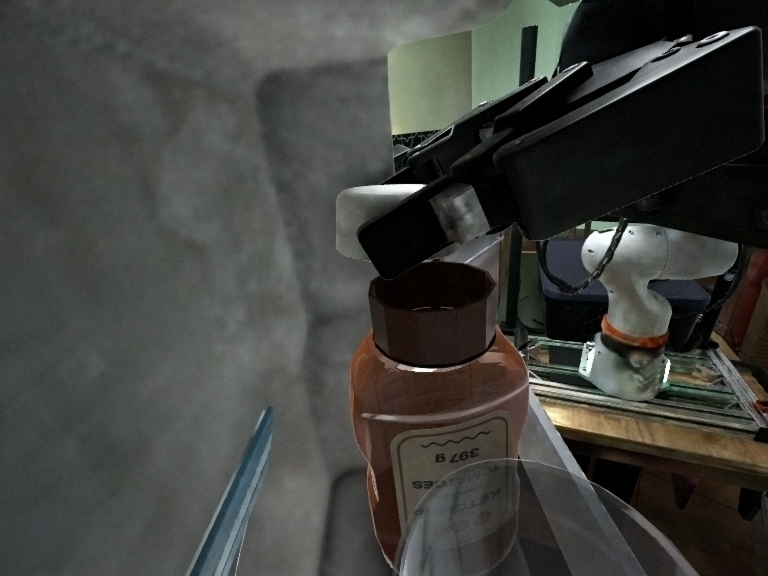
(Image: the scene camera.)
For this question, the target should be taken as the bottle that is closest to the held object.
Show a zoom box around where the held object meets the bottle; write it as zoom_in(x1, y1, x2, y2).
zoom_in(280, 100, 560, 380)
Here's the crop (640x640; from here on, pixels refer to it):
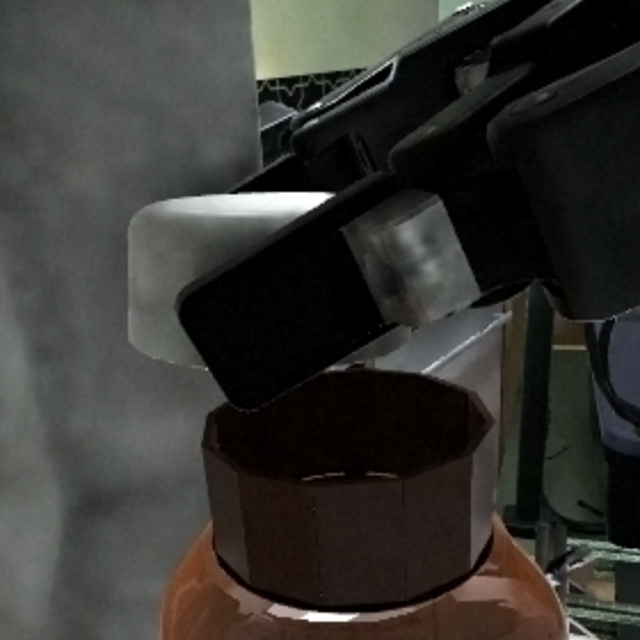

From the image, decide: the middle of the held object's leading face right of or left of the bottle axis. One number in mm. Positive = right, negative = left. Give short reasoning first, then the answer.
Leading end at (269, 331), bottle at (342, 416)
Gap along the axis ≈ 7.8 mm
Pushed straight on, it lands at (272, 369)
Its miss has a component of 65.2 px left
Scale that way ≈ 5.51 px/mm
Offset = 65.2 / 5.51 = 11.8 mm
=> -11.8

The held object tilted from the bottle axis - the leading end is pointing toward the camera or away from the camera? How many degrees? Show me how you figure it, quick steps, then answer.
If it were straight, the held object would be seen about 73° from end-on
It's seen about 76° from end-on
Its top leans 76 - 73 = 3° away from the camera, so its leading end points toward the camera
=> toward, 3°

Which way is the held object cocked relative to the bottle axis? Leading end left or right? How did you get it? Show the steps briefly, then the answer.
Leading end at (269, 331)
20 mm back along its center line: (268, 225)
If it were straight, that would be at (258, 227)
The difference has a component of 9.5 px right
At about 5.44 px/mm, that's 9.5 / 5.44 = 1.7 mm
Its top leans asin(1.7 / 20) = 5° that way, so its leading end points left
=> left

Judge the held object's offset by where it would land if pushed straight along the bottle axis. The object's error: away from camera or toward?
Away from the camera.

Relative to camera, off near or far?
Far
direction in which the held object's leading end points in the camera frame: [0.02, 0.93, 0.37]
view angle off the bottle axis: 66°
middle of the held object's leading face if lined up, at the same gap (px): (340, 372)
